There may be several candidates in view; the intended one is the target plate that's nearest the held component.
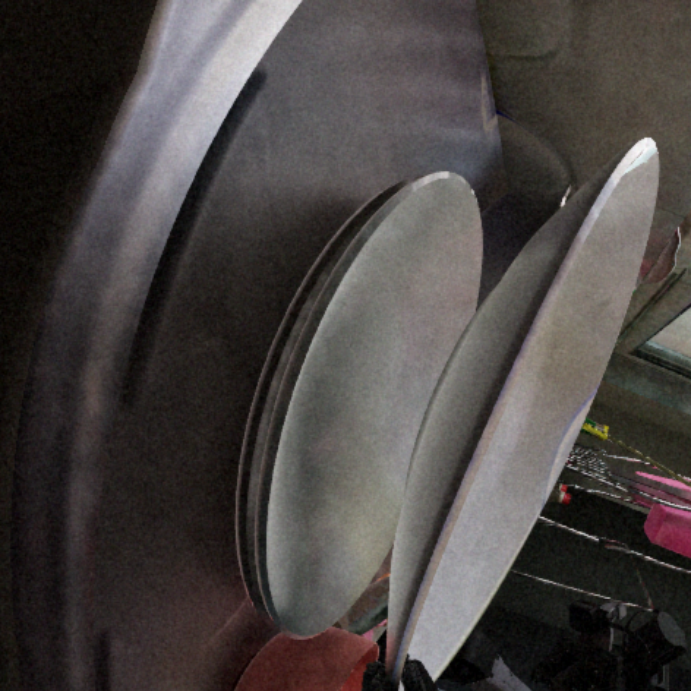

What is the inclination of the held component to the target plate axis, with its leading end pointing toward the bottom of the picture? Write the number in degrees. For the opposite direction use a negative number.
-5
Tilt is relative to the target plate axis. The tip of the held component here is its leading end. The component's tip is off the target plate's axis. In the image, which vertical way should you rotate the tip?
Down
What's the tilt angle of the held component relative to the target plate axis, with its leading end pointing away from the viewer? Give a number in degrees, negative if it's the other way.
8
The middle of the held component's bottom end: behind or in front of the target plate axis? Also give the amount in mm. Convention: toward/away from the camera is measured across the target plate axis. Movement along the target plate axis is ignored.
Unclear from this view: somewhere between 30.0 mm in front and 19.0 mm in front. A closer look or another angle would help.
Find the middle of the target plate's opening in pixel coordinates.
(403, 417)
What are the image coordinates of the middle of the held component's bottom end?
(484, 406)
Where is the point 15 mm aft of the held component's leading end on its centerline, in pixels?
(522, 424)
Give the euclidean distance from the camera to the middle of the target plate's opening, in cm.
19.8 cm
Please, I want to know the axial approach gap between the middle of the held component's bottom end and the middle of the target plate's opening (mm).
34.6
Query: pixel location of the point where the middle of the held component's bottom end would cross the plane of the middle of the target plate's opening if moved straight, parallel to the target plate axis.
(396, 377)
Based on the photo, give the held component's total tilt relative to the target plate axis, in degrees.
10
